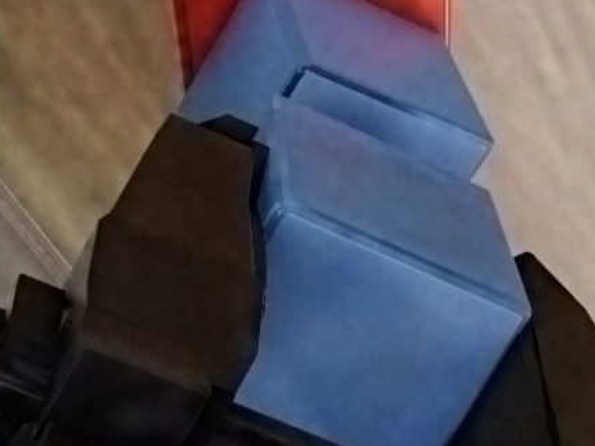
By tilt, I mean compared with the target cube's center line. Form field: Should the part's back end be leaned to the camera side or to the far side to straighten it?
The back end should be leaned 9° to the far side.
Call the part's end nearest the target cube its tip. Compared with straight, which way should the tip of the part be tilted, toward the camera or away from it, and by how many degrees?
Toward the camera, 9°
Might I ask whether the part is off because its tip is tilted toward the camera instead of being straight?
No
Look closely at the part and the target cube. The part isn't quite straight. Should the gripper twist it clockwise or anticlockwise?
clockwise
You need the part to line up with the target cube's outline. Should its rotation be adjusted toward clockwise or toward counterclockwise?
It should be adjusted toward clockwise.
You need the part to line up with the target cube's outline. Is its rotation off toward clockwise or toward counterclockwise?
It's off toward counterclockwise.
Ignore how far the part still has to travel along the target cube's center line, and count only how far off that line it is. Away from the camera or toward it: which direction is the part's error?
Toward the camera.
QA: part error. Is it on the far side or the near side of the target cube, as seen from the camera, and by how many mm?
Near side, 3 mm
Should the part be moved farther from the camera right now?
Yes
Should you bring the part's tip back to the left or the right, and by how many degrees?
The left, 4°
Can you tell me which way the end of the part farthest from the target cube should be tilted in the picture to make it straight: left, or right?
Right
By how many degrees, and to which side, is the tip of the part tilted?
4° to the right
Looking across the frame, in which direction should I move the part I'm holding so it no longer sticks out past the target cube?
To the right.
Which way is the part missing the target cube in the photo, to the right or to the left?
It's missing it to the left.
